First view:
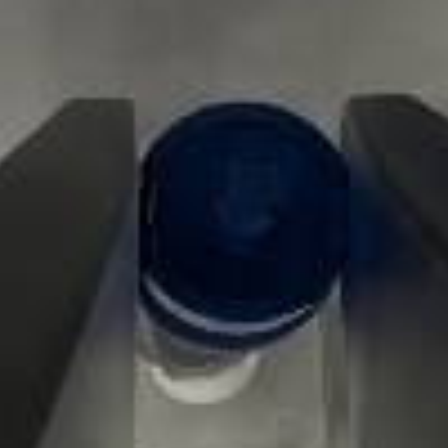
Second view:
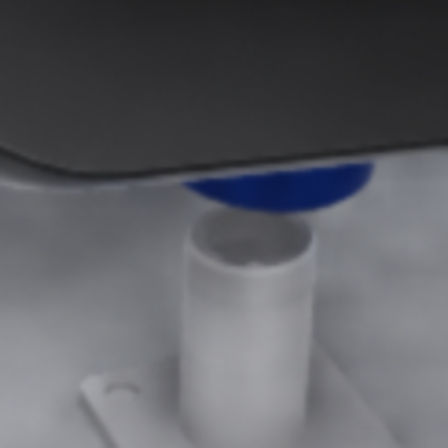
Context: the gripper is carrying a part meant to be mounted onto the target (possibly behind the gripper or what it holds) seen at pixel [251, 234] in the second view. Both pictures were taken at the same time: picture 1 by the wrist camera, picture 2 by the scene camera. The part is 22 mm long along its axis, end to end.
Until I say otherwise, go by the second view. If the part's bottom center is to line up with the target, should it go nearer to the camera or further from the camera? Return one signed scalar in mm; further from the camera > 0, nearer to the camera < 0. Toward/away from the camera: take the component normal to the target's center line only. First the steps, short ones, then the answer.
Bottom at (262, 157), target at (251, 234)
Gap along the axis ≈ 2.8 mm
Pushed straight on, it lands at (260, 194)
Its miss has a component of 40.7 px further from the camera
Scale that way ≈ 8.25 px/mm
Offset = 40.7 / 8.25 = 4.9 mm
=> -4.9
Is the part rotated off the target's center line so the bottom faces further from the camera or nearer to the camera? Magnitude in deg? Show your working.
Bottom at (262, 157)
10 mm back along its center line: (284, 18)
If it were straight, that would be at (270, 17)
The difference has a component of 0.2 px nearer to the camera
At about 7.56 px/mm, that's 0.2 / 7.56 = 0.0 mm
Its back end leans asin(0.0 / 10) = 0° that way
=> 0 deg
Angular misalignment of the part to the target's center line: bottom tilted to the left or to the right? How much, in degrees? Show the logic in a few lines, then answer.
Bottom at (262, 157)
10 mm back along its center line: (284, 18)
If it were straight, that would be at (270, 17)
The difference has a component of 14.5 px to the right
At about 16.36 px/mm, that's 14.5 / 16.36 = 0.9 mm
Its back end leans asin(0.9 / 10) = 5° that way, so its bottom points to the left
=> Left, 5 deg
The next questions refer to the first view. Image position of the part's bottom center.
(228, 247)
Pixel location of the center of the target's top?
(194, 320)
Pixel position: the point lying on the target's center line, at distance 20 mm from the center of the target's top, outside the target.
(180, 269)
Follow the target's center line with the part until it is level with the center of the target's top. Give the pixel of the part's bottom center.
(229, 255)
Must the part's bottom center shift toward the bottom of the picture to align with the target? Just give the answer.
Yes
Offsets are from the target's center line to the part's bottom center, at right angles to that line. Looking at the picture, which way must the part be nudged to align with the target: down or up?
Down
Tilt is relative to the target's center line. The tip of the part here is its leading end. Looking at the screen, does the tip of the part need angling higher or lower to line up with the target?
Lower
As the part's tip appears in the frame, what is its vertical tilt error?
Tip tilted up
